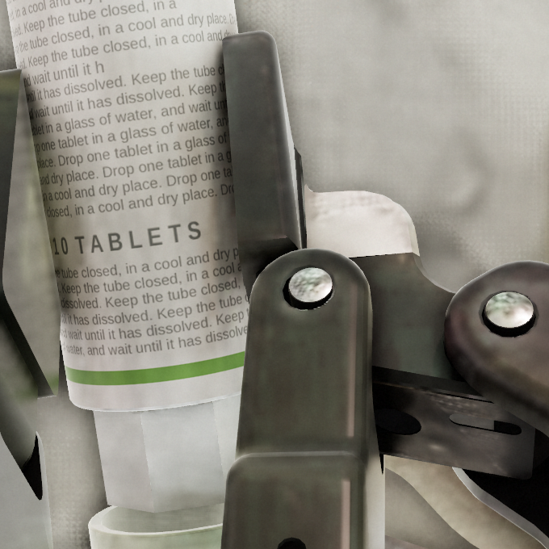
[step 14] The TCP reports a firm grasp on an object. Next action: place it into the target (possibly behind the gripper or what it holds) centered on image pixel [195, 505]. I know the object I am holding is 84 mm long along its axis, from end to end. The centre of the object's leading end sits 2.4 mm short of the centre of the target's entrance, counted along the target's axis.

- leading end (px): (191, 483)
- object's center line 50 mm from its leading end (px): (136, 111)
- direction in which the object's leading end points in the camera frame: [0.14, 0.98, 0.13]
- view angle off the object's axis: 74°
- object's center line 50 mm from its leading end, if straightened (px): (136, 114)
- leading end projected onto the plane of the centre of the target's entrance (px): (194, 501)
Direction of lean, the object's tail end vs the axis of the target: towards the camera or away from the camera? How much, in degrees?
towards, 5°
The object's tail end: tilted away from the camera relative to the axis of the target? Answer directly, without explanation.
no
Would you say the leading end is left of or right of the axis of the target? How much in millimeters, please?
left, 0.1 mm
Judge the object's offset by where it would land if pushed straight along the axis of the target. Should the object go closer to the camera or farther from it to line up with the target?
Closer
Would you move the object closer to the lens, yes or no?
Yes
